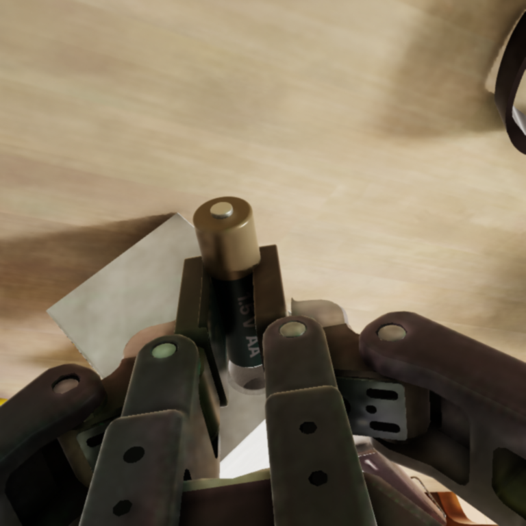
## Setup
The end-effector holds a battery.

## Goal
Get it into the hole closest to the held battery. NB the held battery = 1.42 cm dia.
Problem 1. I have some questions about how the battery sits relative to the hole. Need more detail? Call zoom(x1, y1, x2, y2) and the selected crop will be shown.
zoom(80, 200, 340, 460)
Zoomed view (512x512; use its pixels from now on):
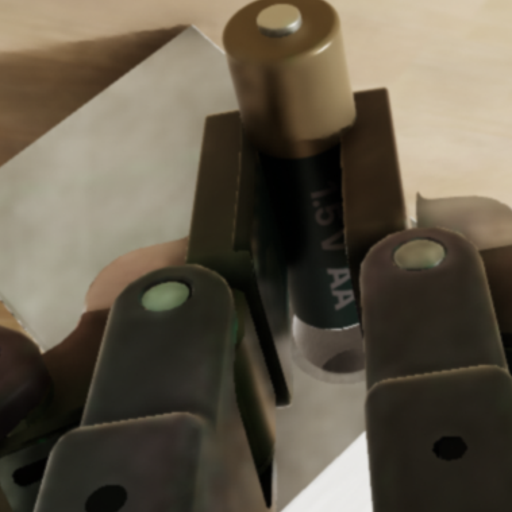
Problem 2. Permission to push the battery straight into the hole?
Not yet. Tilt the battery's tail end 16.7 deg toward the camera, pivoting on its leading end. Then slide it straight in.
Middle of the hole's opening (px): (344, 323)
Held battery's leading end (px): (337, 296)
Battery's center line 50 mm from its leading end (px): (278, 18)
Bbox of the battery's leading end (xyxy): [289, 260, 385, 335]
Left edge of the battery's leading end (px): (289, 306)
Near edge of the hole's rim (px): (354, 372)
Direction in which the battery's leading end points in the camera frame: [0.12, 0.75, 0.65]
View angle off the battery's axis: 41.3 deg
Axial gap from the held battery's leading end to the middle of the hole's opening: 9.9 mm
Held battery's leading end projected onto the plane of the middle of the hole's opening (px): (343, 322)
